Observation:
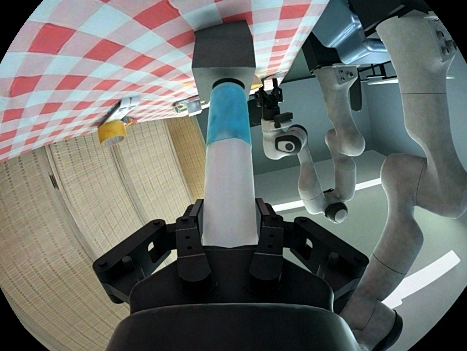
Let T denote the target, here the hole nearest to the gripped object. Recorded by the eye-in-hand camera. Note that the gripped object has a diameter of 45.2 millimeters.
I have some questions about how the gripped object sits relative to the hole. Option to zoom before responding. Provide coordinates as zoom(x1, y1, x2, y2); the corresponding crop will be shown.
zoom(120, 60, 310, 250)
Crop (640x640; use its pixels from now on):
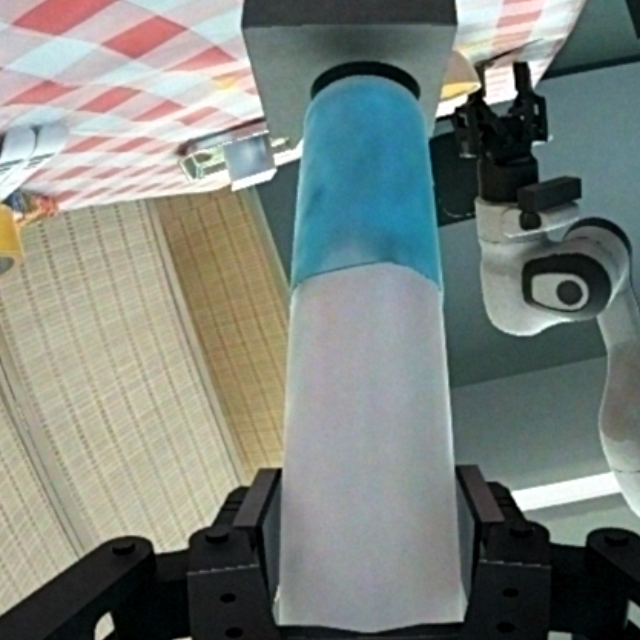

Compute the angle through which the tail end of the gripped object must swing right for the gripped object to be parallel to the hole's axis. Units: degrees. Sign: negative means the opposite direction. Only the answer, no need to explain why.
0
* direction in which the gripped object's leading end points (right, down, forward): [-0.02, -0.91, 0.42]
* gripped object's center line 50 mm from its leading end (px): (365, 215)
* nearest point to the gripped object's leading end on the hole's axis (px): (365, 138)
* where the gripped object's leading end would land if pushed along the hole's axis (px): (364, 72)
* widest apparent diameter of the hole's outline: 111 px
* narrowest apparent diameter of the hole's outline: 60 px

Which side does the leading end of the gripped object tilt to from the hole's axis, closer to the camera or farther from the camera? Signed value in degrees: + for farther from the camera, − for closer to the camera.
20
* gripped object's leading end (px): (364, 118)

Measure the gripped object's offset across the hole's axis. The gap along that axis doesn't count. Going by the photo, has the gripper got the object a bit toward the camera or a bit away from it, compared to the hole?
A bit toward the camera, 15.6 mm.
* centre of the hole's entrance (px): (365, 93)
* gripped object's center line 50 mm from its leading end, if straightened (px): (366, 241)
